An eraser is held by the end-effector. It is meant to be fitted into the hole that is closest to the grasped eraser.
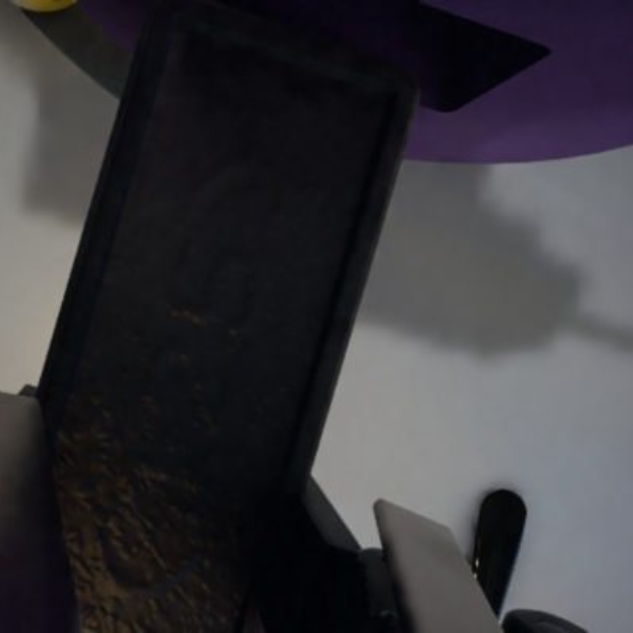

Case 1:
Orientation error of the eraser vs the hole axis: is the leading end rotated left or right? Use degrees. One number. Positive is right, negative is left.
-1
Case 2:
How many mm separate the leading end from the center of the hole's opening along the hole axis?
0.8 mm
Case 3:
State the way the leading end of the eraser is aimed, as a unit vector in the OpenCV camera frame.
[0.28, -0.96, 0.00]
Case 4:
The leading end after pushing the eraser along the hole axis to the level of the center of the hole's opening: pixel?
(275, 54)
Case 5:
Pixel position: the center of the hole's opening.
(357, 40)
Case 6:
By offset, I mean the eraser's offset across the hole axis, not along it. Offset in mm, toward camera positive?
-12.7 mm
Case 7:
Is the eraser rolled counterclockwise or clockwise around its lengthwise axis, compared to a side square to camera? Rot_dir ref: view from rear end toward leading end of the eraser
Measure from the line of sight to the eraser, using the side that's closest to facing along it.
clockwise
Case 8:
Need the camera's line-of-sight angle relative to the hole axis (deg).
63 deg
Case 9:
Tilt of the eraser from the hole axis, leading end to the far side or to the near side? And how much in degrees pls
0 deg
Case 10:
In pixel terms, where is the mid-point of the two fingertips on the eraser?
(152, 469)
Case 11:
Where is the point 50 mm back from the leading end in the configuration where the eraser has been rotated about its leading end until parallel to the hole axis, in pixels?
(198, 304)
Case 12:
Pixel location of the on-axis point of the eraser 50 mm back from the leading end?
(202, 305)
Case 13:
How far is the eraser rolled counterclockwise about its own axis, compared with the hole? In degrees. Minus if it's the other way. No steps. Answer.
-1
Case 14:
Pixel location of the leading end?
(274, 58)
